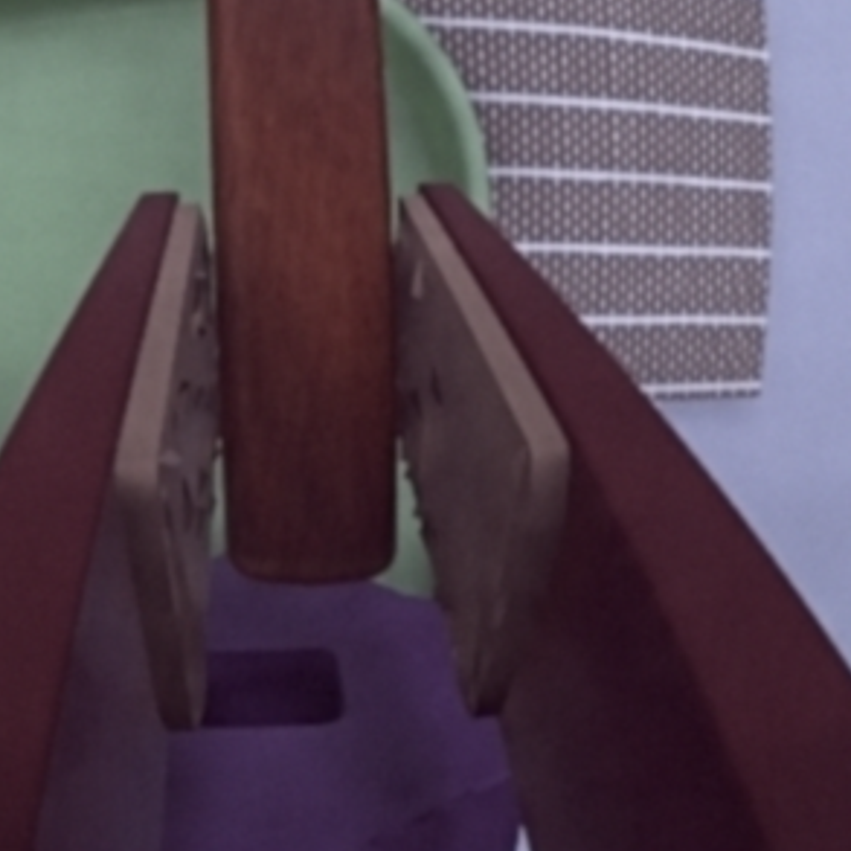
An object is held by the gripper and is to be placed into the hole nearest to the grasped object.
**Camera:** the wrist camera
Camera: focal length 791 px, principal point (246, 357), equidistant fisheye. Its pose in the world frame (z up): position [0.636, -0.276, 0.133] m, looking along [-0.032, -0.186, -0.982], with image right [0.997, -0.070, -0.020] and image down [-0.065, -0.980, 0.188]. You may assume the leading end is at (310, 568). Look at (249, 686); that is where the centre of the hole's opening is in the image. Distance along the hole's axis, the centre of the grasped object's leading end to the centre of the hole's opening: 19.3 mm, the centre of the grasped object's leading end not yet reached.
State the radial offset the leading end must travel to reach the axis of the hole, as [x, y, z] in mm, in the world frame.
[-7.8, 0.0, -7.0]
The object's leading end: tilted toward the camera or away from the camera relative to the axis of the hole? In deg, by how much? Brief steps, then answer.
Leading end at (310, 568)
50 mm back along its center line: (295, 58)
If it were straight, that would be at (280, 65)
The difference has a component of 8.0 px toward the camera
At about 2.05 px/mm, that's 8.0 / 2.05 = 3.9 mm
Its tail end leans asin(3.9 / 50) = 4° that way, so its leading end points away from the camera
Answer: Away, 4°
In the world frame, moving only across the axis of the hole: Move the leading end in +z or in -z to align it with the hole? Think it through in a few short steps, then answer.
Move right ≈ -7.7 mm, along [1.00, 0.00, -0.02]
Move away from the camera ≈ 7.2 mm, along [-0.02, 0.00, -1.00]
z: -7.7 × -0.02 + 7.2 × -1.0 = -7.0 mm
Answer: -z
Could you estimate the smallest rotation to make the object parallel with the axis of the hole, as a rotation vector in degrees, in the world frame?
[-4, 0, 1]
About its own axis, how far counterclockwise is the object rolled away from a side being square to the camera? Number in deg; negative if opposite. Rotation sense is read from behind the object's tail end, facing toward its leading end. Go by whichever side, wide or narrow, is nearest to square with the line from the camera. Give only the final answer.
0
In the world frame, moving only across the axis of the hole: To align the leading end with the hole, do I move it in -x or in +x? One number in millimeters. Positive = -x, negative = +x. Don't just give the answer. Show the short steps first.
Move right ≈ -7.7 mm, along [1.00, 0.00, -0.02]
Move away from the camera ≈ 7.2 mm, along [-0.02, 0.00, -1.00]
x: -7.7 × 1.0 + 7.2 × -0.02 = -7.8 mm
Answer: 7.8
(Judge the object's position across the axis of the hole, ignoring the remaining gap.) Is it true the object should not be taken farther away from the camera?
No
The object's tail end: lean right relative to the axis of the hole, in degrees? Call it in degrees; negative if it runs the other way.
1
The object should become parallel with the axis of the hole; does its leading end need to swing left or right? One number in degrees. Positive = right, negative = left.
1
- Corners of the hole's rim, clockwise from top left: (166, 651), (341, 646), (347, 724), (144, 727)
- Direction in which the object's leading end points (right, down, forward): [0.05, 0.96, 0.26]
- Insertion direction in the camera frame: [0.07, 0.98, 0.19]
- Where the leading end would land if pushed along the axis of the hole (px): (317, 716)
